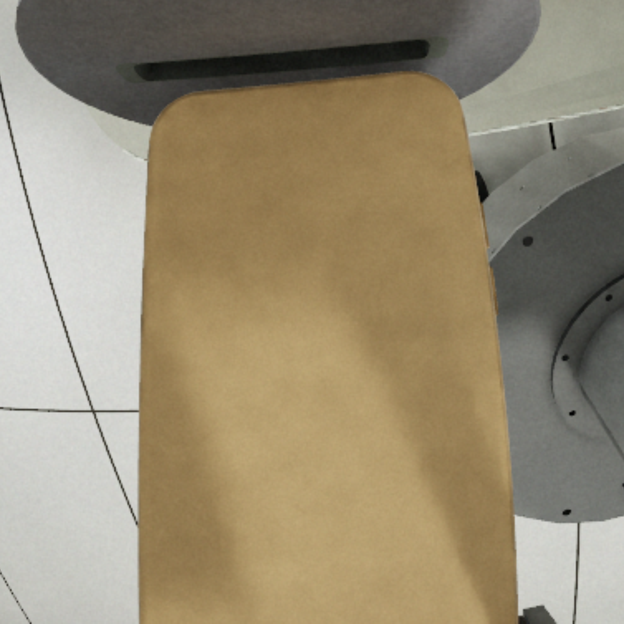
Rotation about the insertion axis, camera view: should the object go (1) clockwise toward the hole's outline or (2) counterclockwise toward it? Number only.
2
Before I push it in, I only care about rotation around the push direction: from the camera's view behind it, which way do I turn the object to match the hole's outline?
Counterclockwise
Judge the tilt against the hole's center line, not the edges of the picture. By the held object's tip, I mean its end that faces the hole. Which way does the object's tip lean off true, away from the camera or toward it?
Away
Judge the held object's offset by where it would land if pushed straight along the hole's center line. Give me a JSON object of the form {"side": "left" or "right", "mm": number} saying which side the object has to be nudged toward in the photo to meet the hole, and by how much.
{"side": "left", "mm": 5.6}
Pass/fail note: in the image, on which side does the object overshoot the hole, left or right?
Right
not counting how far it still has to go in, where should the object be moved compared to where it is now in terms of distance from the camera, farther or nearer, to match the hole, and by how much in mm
farther, 2.7 mm
